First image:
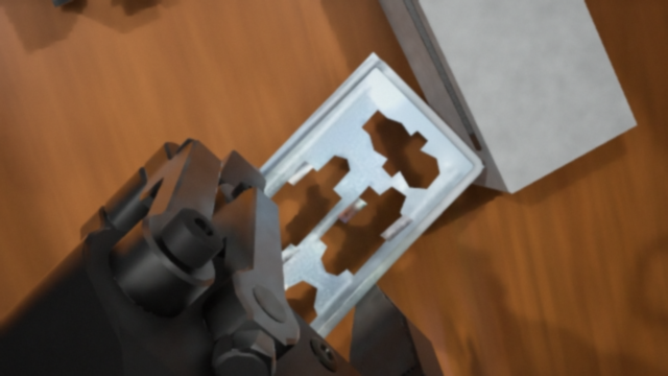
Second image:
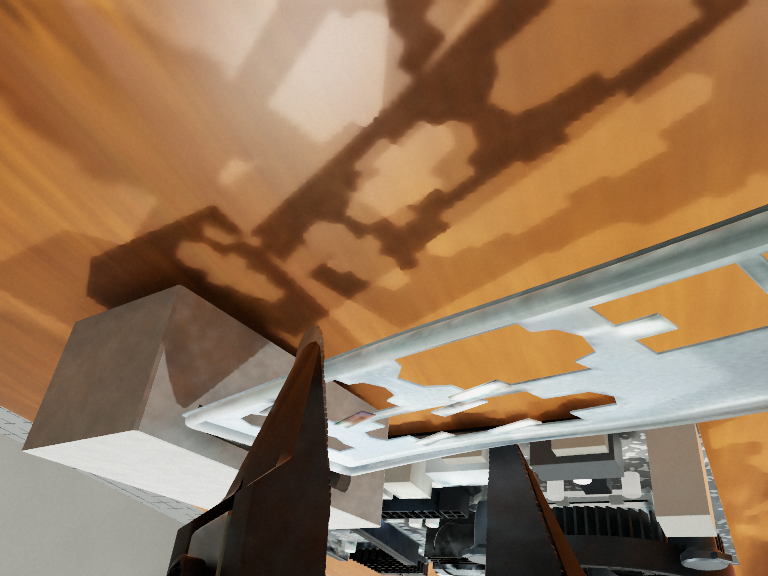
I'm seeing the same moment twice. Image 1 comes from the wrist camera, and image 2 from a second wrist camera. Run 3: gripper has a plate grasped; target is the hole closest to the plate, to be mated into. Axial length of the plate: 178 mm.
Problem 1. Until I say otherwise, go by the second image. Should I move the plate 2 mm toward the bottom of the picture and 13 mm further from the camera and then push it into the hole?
Not yet. Tilt the plate's rear end 3° toward the bottom of the picture and 18° further from the camera, pivoting on its leading end. Then make that move, and guide it straight in.
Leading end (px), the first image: [433, 108]
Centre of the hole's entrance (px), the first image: [435, 58]
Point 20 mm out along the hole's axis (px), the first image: [379, 88]
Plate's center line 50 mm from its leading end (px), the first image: [320, 226]
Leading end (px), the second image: [272, 449]
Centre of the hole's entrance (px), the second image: [283, 454]
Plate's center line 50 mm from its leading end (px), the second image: [399, 418]
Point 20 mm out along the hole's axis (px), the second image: [340, 447]
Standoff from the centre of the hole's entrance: 9 mm
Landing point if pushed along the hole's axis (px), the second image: [248, 452]
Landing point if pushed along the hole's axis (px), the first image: [457, 96]
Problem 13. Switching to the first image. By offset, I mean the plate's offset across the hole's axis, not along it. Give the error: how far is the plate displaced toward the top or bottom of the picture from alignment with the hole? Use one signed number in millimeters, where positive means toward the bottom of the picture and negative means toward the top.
+13 mm
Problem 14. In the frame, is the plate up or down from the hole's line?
It's down from the line in the frame.
